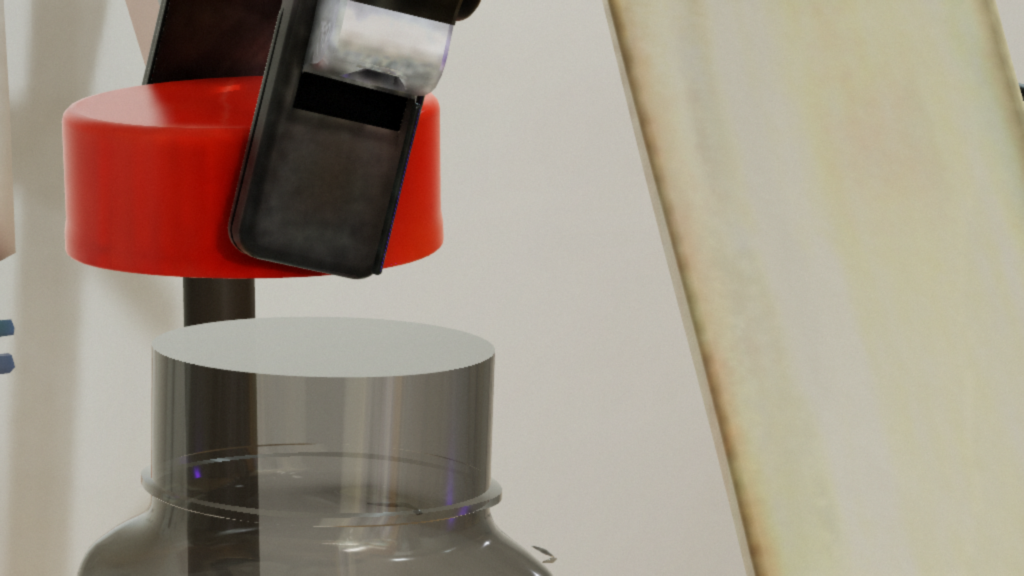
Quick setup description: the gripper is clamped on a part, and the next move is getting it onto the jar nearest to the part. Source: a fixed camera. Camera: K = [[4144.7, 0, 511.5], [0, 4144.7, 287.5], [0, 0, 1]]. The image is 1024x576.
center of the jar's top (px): (323, 344)
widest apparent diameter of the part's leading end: 378 px
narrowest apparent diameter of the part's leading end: 67 px
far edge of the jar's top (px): (322, 316)
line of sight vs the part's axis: 79.8°
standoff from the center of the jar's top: 13.1 mm
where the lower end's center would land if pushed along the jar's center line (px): (255, 337)
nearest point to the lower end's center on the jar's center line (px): (324, 255)
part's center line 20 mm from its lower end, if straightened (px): (257, 114)

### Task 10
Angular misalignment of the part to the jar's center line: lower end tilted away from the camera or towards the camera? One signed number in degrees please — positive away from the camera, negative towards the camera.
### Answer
1.8

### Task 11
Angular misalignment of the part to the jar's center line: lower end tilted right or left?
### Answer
right

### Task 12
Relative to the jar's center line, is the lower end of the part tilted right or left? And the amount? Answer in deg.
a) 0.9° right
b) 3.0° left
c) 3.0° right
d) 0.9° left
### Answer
c

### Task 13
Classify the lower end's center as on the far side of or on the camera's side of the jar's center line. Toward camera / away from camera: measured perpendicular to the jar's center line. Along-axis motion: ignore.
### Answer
far side

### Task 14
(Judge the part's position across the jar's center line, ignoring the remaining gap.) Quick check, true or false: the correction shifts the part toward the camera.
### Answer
True

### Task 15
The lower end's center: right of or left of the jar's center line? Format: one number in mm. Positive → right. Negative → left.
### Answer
-10.1

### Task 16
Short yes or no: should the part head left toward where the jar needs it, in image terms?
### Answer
No
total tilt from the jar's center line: 3.5°
